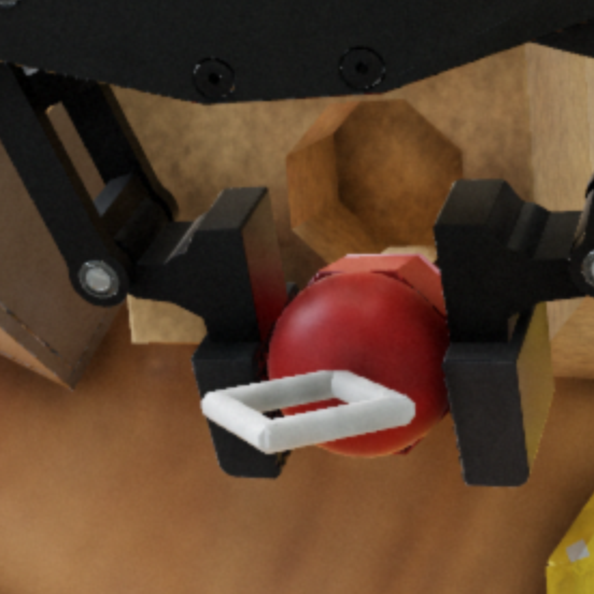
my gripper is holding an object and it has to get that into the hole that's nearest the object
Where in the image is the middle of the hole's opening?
[374, 191]
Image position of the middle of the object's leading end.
[390, 340]
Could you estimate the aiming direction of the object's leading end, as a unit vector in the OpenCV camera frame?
[0.43, -0.16, 0.89]
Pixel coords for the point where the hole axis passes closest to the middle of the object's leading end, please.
[355, 202]
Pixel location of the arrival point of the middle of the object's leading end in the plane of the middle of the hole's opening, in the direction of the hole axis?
[407, 325]
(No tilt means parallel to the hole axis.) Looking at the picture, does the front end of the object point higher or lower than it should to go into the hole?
lower
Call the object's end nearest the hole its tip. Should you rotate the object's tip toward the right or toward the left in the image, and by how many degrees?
Toward the right, 2°
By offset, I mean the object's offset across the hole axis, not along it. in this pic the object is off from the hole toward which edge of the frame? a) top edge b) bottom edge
b
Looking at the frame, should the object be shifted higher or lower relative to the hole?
Higher
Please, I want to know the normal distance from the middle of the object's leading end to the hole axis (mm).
17.8
